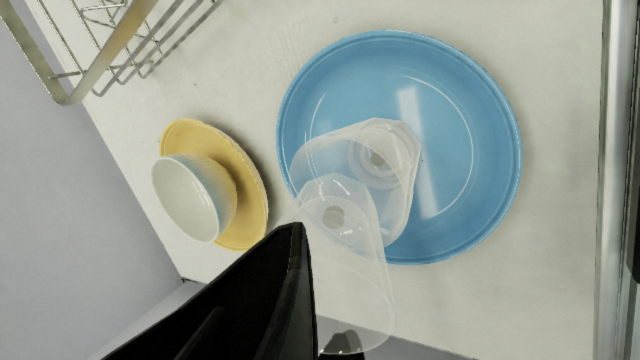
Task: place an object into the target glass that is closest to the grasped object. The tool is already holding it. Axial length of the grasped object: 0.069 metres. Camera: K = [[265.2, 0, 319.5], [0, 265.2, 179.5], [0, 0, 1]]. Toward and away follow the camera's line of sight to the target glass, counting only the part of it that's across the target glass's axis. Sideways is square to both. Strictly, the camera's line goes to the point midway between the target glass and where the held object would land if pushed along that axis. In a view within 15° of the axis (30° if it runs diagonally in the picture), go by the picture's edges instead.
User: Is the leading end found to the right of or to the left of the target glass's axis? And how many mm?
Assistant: Right, 0.8 mm
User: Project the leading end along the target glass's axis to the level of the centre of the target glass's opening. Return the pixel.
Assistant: (342, 199)
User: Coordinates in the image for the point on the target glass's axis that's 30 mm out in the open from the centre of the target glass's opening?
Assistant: (317, 223)
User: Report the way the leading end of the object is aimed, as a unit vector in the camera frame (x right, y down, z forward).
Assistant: [0.19, -0.52, 0.84]
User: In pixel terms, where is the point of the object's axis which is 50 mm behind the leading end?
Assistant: (321, 272)
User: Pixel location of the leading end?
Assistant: (336, 205)
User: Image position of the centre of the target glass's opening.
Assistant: (341, 197)
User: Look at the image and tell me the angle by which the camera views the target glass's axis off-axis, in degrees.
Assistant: 39°
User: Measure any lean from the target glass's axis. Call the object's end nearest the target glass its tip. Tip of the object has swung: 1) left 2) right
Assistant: 1
